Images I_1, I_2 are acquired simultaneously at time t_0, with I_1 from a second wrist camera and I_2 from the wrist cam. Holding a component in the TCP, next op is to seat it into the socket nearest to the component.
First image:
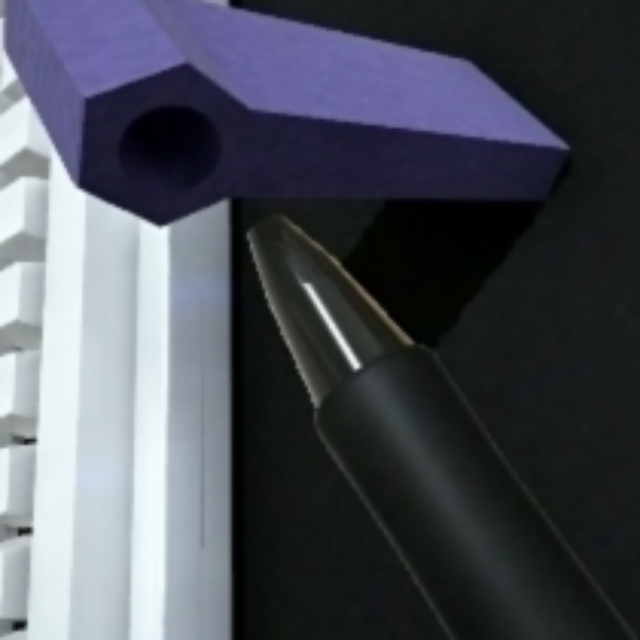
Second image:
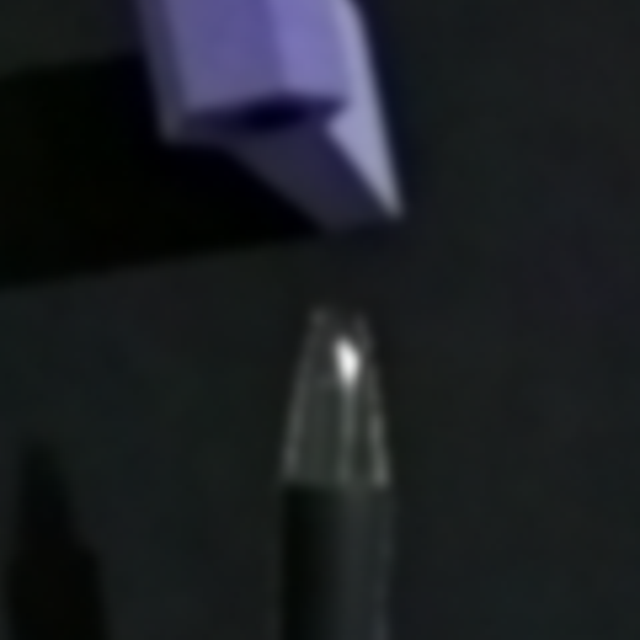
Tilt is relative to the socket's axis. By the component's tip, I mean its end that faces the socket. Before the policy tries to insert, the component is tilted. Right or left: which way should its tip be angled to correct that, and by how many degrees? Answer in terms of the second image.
Left, 10.2 degrees
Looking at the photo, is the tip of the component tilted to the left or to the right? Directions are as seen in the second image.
To the right.
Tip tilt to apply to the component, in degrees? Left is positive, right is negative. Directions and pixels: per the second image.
+10.2°
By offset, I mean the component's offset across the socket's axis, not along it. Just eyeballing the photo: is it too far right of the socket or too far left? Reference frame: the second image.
It's too far right.
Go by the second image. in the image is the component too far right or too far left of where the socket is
too far right
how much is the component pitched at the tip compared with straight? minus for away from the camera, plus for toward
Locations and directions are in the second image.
+11.1°
